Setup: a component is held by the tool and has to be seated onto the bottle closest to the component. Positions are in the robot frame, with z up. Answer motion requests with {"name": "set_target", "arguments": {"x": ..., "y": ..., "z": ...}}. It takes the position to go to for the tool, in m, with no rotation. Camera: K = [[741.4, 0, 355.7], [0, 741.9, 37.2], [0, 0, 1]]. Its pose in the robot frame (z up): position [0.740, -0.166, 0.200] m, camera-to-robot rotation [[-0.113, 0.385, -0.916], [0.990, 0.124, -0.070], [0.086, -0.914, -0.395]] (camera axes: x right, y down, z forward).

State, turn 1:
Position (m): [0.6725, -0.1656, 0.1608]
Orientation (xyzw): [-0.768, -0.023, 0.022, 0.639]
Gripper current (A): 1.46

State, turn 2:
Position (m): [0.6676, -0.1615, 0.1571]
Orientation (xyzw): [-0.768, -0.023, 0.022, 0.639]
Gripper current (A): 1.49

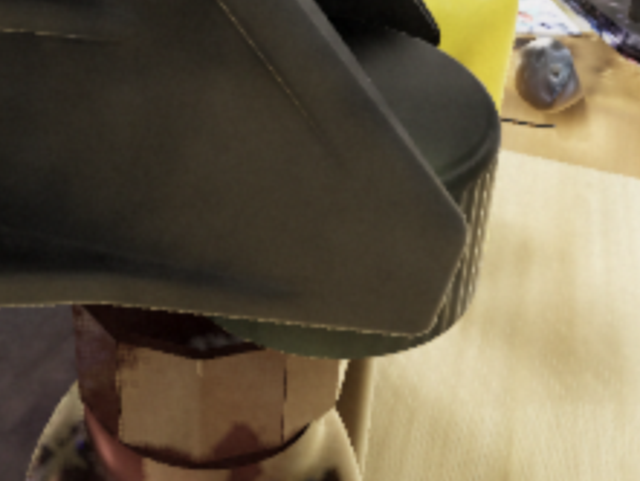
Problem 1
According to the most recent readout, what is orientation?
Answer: [-0.768, -0.023, 0.022, 0.639]
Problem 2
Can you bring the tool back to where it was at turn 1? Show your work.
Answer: Now at [0.6676, -0.1615, 0.1571]
Move by [0.0049, -0.0041, 0.0037]
x: 0.6676 + 0.0049 = 0.6725
y: -0.1615 - 0.0041 = -0.1656
z: 0.1571 + 0.0037 = 0.1608
=> {"name": "set_target", "arguments": {"x": 0.6725, "y": -0.1656, "z": 0.1608}}
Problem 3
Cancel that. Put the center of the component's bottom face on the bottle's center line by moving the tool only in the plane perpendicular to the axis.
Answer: {"name": "set_target", "arguments": {"x": 0.6691, "y": -0.1741, "z": 0.1571}}
